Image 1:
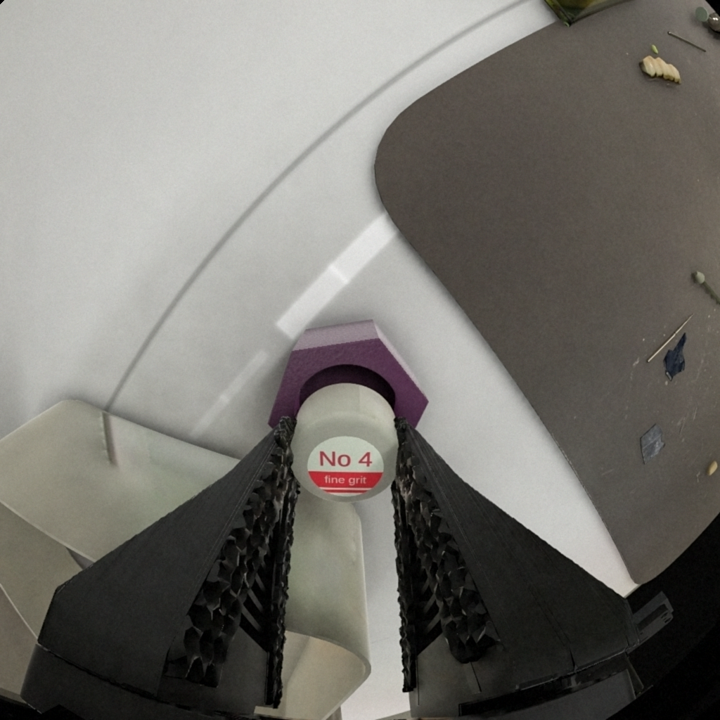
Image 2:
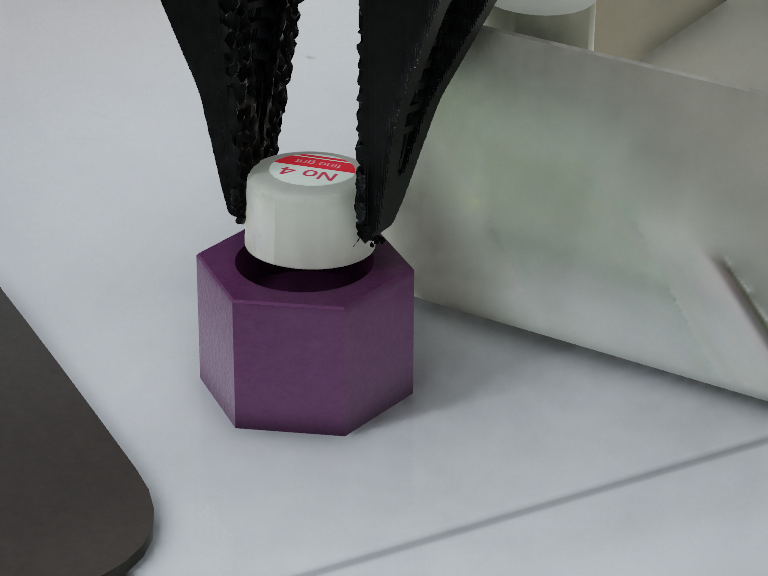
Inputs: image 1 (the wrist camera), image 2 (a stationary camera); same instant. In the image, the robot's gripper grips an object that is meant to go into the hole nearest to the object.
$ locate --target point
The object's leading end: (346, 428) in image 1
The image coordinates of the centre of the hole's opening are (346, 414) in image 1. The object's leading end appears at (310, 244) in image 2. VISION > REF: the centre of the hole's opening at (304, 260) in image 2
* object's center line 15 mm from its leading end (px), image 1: (345, 457)
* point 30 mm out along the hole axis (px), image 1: (345, 470)
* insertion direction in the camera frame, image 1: [-0.02, -0.28, 0.96]
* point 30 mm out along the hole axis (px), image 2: (303, 141)
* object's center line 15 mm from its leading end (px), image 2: (311, 184)
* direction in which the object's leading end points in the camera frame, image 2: [-0.03, 0.92, 0.40]
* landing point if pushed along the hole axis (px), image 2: (310, 254)
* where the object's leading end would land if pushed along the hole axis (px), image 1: (346, 424)
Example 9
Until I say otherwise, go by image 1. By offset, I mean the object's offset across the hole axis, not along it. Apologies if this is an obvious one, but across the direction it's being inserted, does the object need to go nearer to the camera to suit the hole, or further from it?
nearer
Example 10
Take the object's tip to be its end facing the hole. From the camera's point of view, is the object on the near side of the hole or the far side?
The far side.
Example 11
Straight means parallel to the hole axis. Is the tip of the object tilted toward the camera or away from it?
toward
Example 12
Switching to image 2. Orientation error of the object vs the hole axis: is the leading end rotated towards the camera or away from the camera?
towards
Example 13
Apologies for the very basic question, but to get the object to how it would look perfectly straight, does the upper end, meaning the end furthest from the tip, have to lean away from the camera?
No
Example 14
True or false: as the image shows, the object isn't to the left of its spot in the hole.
True
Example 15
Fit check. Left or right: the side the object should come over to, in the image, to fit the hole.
Left
